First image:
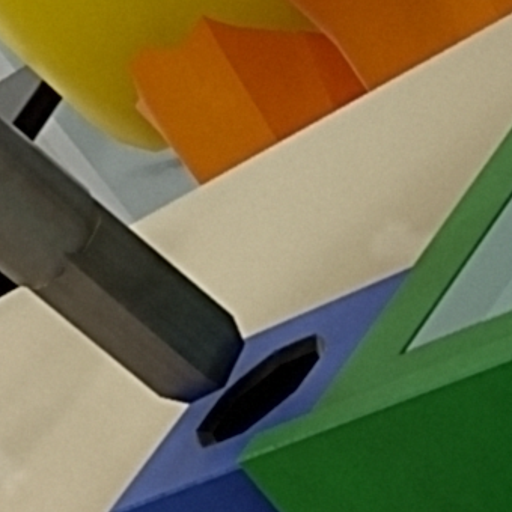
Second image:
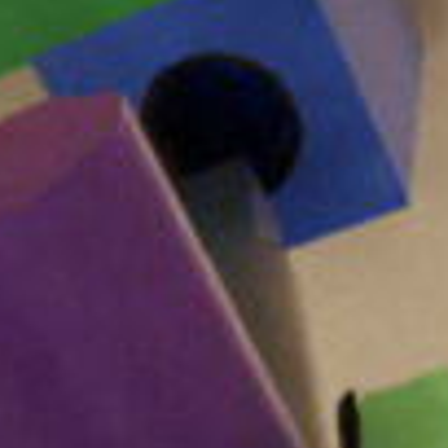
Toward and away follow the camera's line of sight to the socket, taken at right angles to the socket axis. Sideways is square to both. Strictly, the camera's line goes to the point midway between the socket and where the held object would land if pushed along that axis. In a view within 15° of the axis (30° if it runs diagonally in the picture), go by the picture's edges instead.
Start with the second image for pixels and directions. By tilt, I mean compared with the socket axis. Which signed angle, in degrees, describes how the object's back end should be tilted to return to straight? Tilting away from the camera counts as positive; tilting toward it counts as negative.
+5°
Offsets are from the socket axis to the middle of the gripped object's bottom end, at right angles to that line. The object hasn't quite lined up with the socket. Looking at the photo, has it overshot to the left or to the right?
It has overshot to the right.
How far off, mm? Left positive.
-2.5 mm
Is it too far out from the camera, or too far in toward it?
Too far out from the camera, 5.0 mm.
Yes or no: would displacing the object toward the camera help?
Yes
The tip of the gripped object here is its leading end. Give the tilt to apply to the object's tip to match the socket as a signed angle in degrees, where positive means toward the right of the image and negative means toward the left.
+9°
